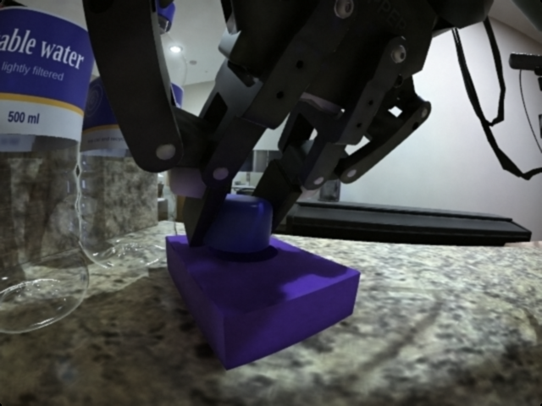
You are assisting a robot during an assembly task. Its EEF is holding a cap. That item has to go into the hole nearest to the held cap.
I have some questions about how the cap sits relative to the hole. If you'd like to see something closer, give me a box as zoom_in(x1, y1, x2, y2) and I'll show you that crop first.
zoom_in(150, 150, 310, 310)
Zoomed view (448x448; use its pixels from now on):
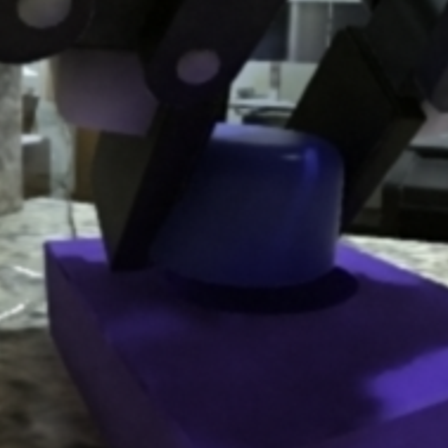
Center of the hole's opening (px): [260, 279]
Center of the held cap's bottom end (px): [240, 253]
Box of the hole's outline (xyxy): [162, 252, 359, 314]
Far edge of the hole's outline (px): [259, 252]
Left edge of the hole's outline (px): [162, 276]
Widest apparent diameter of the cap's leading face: 190 px
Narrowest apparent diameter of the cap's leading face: 59 px
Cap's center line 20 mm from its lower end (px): [250, 133]
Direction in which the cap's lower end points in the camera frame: [-0.11, 0.98, 0.14]
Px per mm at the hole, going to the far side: 1.9
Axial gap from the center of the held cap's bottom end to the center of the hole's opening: 5 mm
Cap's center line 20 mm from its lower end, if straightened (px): [243, 132]
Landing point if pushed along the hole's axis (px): [239, 280]

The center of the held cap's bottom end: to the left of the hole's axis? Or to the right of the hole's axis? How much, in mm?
Left, 3 mm

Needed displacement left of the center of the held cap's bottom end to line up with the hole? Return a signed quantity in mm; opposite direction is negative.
-3

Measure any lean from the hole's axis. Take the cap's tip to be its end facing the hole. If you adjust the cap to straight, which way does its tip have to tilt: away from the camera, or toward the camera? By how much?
Toward the camera, 2 degrees

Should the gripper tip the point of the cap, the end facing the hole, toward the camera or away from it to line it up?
Toward the camera

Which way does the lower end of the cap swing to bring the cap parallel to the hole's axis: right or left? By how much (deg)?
Right, 3°

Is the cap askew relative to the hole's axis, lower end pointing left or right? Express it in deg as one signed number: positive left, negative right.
3
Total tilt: 4°
